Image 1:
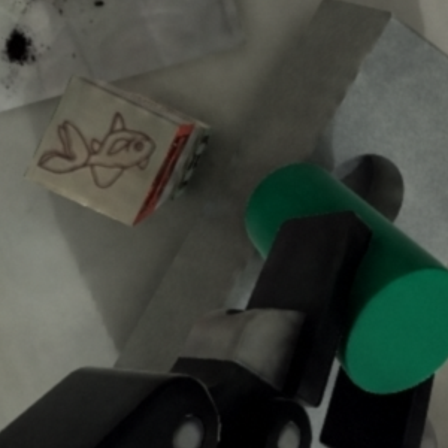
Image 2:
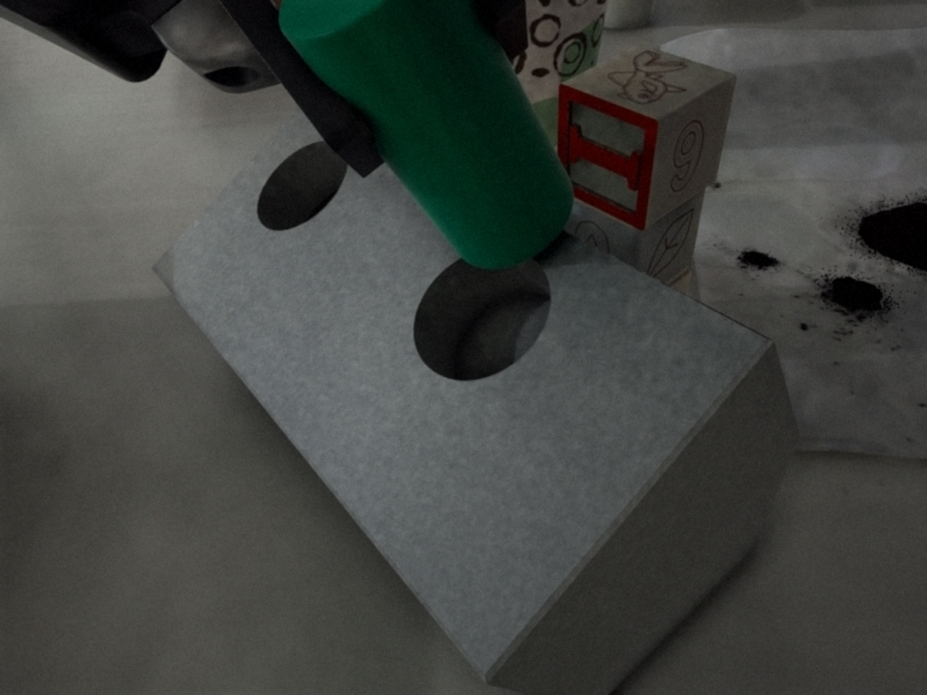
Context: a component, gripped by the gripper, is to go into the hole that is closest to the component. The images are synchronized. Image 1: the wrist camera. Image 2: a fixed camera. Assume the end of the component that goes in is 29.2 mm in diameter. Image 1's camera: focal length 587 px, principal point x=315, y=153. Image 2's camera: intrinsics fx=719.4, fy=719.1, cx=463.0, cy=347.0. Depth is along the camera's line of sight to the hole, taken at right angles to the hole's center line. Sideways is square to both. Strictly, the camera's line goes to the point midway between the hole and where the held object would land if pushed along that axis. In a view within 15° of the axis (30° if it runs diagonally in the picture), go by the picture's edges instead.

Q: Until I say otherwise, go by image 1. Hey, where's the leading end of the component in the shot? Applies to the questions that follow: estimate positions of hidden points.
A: x=293, y=209
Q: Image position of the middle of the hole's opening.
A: x=359, y=203
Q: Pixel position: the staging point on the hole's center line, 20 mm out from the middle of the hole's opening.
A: x=395, y=232
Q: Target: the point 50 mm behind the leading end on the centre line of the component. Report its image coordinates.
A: x=382, y=308
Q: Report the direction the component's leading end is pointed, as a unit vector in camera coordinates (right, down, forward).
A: [-0.41, -0.34, 0.85]
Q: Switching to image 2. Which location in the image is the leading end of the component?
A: x=511, y=214
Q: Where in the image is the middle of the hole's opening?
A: x=479, y=311
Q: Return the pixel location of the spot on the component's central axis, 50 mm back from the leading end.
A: x=385, y=22
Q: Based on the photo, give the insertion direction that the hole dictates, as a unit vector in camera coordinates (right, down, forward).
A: [0.46, 0.46, 0.76]
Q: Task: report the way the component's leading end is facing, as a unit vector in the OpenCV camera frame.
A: [0.46, 0.48, 0.75]
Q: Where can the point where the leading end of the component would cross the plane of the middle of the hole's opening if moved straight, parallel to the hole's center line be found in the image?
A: x=514, y=219
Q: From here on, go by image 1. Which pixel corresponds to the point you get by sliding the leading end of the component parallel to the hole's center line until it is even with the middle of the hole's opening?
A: x=290, y=206
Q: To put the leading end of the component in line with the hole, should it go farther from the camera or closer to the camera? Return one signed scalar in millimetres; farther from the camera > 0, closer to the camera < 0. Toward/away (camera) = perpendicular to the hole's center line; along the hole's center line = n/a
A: 17.8
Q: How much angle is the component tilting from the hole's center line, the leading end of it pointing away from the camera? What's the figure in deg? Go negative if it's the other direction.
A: 0
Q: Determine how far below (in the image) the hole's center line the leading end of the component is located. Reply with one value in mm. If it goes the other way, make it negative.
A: 14.4
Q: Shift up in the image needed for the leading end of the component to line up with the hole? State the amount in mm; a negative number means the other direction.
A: 14.4
